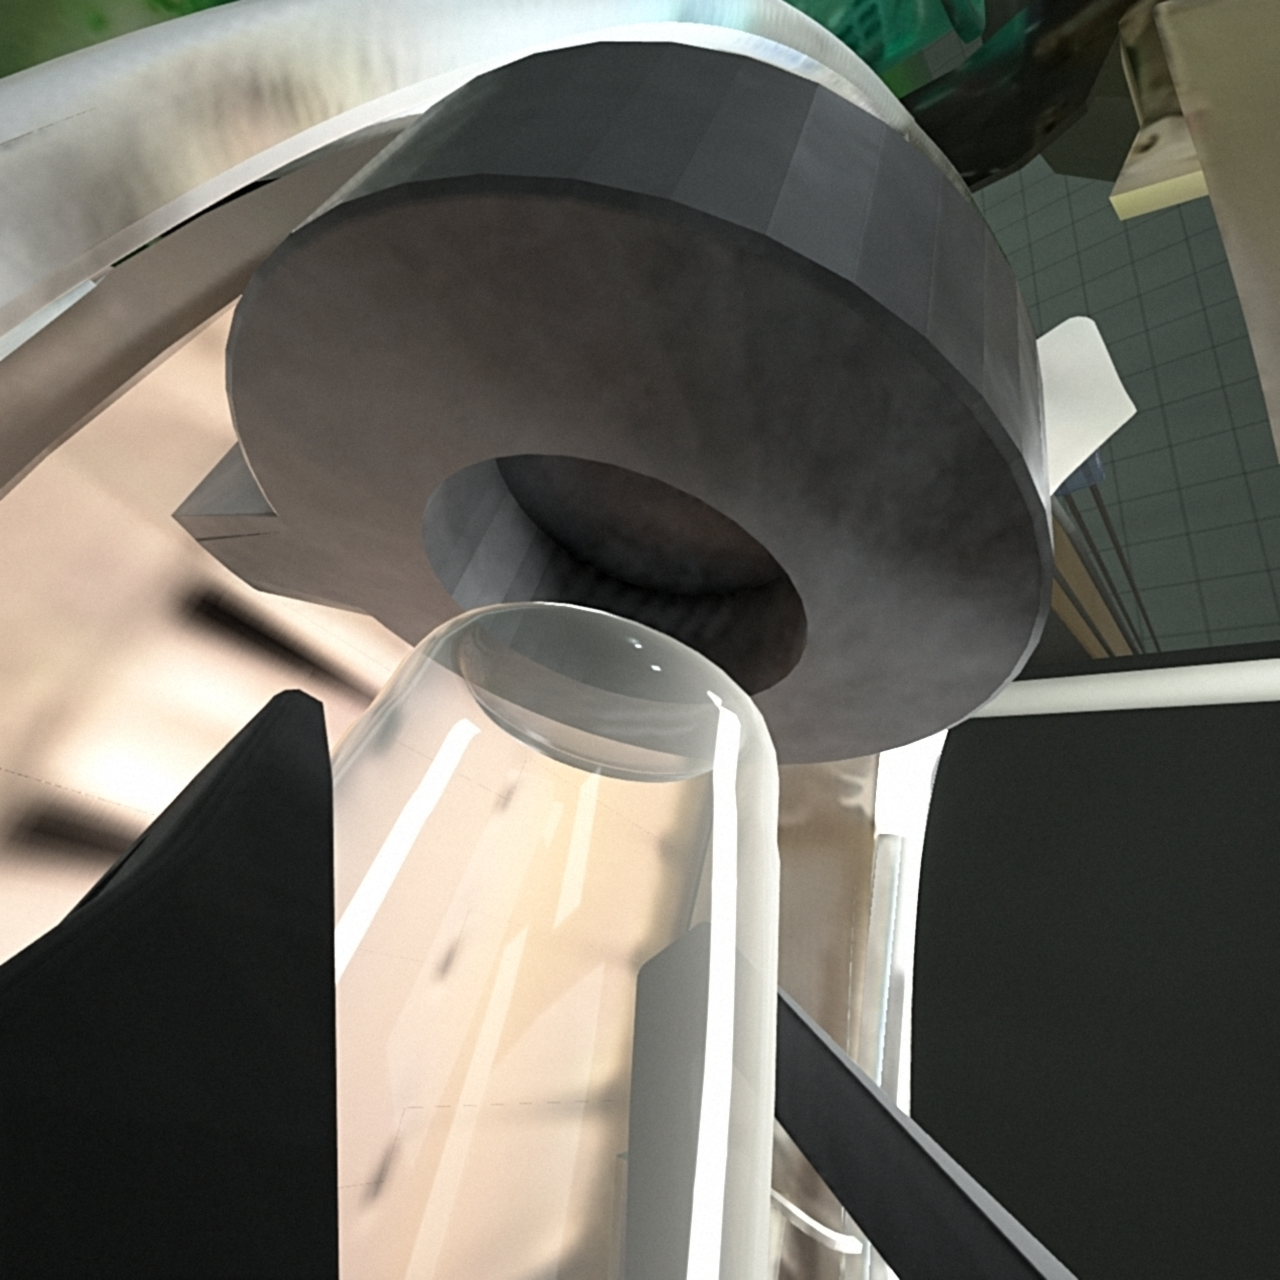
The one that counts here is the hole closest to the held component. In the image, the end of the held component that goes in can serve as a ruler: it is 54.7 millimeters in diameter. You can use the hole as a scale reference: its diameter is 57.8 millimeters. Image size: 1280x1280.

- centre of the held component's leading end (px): (599, 704)
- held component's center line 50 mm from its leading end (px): (442, 1164)
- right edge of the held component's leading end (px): (755, 759)
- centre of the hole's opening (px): (608, 608)
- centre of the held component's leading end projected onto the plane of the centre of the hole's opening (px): (630, 617)
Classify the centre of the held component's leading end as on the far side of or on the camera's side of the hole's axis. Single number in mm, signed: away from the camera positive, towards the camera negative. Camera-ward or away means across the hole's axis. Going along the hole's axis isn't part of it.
0
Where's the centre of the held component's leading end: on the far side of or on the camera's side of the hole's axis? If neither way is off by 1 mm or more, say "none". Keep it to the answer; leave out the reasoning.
none
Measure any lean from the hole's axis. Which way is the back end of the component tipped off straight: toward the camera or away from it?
The back end is tipped toward the camera.
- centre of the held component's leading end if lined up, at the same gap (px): (575, 695)
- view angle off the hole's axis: 59°
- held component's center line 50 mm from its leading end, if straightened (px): (440, 1153)
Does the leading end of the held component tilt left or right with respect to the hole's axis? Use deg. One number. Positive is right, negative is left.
0
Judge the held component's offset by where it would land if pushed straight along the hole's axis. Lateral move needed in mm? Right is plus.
-4 mm
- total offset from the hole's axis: 4 mm
